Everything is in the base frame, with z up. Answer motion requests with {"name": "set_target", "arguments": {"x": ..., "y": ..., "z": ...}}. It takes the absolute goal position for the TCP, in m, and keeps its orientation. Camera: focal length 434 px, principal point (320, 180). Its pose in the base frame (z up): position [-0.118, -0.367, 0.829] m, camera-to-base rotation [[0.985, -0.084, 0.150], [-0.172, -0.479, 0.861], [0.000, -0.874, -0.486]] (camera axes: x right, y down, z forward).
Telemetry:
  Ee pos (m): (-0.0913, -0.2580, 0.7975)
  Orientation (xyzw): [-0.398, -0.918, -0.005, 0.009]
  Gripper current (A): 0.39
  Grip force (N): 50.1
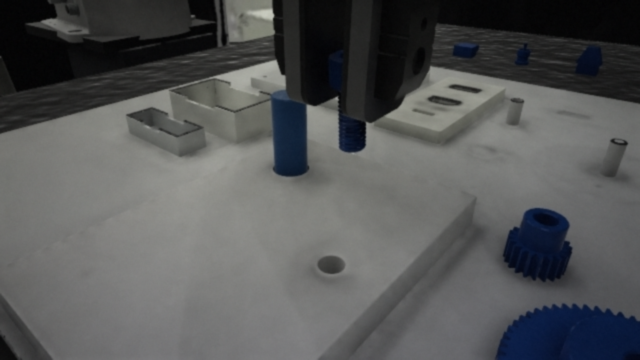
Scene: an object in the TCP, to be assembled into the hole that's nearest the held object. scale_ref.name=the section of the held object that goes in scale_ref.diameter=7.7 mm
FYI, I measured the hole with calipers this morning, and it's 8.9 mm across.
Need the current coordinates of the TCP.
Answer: (-0.0913, -0.2580, 0.7975)
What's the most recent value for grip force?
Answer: 50.1 N
